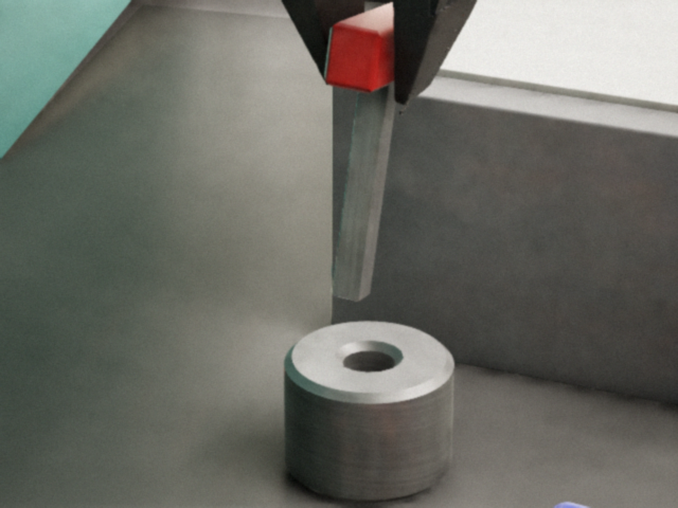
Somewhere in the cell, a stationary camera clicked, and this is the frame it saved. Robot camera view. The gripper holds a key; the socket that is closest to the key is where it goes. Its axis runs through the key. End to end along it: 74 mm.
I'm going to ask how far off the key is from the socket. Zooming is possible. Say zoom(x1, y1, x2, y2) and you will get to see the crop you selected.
zoom(210, 180, 470, 440)
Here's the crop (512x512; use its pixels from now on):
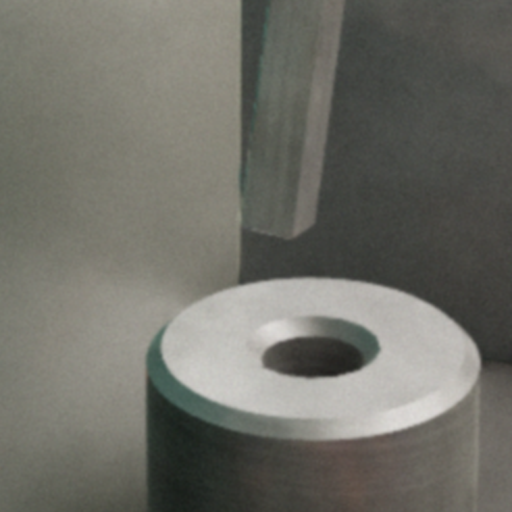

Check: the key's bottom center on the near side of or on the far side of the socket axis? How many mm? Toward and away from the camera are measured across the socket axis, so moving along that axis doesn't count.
Far side, 3 mm

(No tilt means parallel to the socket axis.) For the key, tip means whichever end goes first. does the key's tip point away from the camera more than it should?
no

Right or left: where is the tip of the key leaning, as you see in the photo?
left

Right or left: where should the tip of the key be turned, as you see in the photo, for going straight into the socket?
right

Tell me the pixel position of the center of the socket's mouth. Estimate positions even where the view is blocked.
(313, 346)

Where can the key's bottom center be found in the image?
(276, 227)

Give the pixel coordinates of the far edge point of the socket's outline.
(313, 317)

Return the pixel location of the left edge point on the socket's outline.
(250, 346)

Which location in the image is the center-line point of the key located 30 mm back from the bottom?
(305, 7)

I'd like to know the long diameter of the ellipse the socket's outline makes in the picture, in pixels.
125 px

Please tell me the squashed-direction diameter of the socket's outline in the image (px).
58 px

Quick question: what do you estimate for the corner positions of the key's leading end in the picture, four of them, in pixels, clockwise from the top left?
(237, 228), (259, 214), (315, 227), (293, 241)

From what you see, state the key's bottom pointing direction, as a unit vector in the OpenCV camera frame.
[-0.13, 0.95, 0.28]

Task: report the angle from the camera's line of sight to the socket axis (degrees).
62°

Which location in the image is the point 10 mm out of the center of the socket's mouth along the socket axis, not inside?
(313, 278)

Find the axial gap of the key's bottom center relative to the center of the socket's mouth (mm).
16 mm

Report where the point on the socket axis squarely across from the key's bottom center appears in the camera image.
(314, 239)

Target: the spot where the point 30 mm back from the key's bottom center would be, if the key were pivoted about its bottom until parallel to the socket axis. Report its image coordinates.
(277, 17)

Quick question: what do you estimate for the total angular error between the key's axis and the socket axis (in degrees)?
11°
